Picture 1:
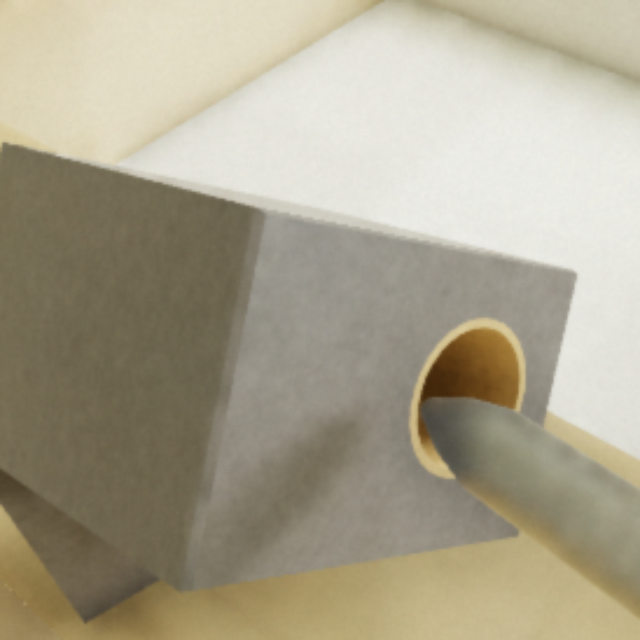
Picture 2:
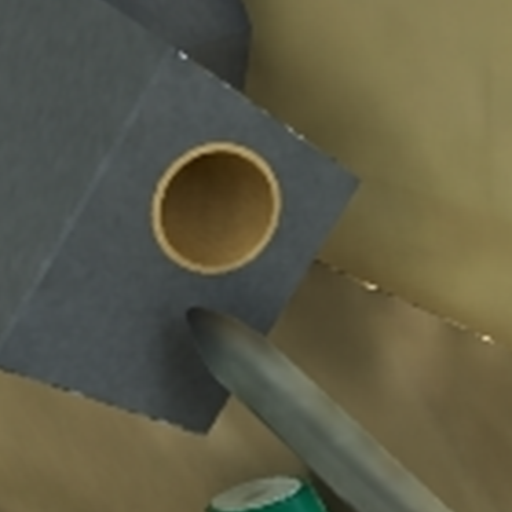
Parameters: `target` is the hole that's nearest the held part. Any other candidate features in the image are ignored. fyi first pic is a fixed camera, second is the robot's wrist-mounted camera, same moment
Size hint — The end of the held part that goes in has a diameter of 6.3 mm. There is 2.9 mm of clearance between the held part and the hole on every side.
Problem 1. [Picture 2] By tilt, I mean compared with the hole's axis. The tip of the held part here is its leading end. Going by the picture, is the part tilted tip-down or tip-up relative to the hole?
tip-up
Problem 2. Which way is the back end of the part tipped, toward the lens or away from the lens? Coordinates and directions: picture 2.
Away from the lens
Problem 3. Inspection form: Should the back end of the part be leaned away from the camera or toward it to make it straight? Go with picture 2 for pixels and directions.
The back end should be leaned 8° toward the camera.
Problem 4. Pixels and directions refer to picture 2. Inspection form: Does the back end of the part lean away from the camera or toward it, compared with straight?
The back end leans 8° away from the camera.
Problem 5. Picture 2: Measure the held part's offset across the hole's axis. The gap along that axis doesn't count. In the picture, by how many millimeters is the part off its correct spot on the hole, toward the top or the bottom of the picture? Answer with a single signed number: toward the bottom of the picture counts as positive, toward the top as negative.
+9.8 mm
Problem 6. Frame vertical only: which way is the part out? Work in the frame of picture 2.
Toward the bottom
